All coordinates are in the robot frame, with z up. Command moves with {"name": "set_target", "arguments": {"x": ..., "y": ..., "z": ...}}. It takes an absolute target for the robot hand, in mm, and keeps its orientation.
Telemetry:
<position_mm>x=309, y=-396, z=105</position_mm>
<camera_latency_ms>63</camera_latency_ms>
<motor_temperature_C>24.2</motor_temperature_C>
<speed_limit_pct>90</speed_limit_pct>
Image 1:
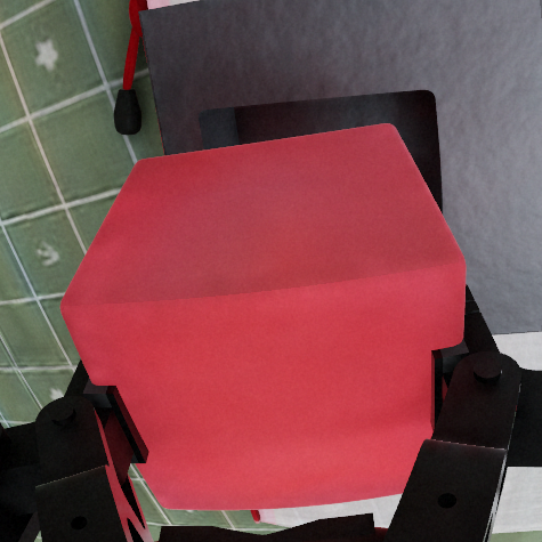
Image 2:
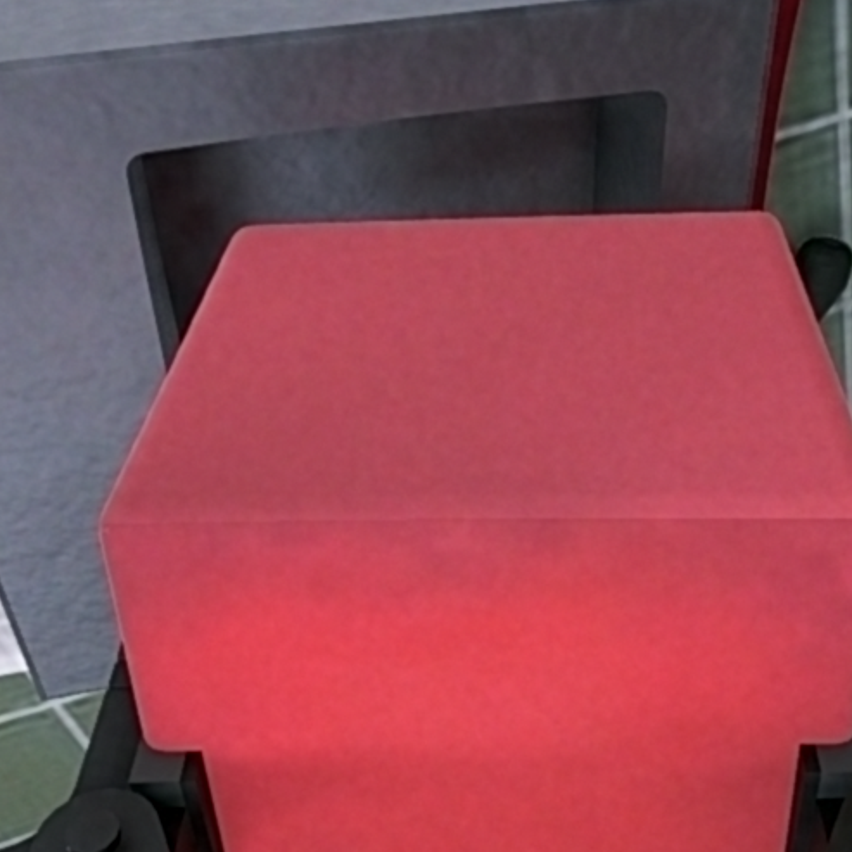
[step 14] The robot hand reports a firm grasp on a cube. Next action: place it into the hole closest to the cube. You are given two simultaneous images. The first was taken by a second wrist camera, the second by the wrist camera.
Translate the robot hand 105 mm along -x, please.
{"name": "set_target", "arguments": {"x": 204, "y": -396, "z": 105}}
